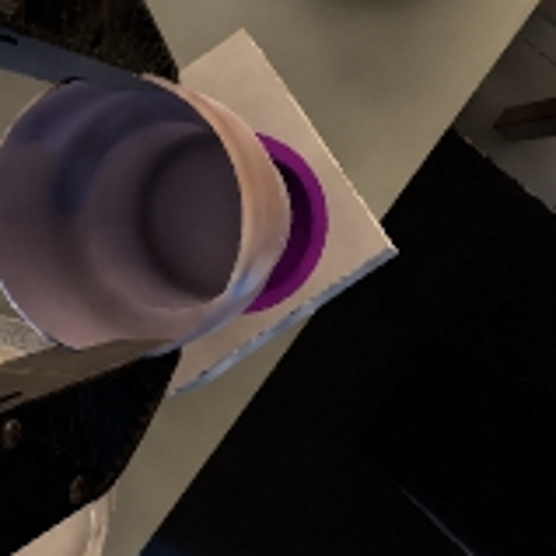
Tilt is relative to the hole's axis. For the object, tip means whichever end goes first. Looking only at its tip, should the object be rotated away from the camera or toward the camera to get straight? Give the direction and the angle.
Away from the camera, 5.0°
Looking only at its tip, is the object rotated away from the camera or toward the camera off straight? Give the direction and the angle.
Toward the camera, 5.0°
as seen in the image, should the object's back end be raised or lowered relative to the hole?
it should be raised.
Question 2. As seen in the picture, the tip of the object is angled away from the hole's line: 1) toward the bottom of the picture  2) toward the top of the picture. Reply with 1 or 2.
2
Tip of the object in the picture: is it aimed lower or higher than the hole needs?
higher
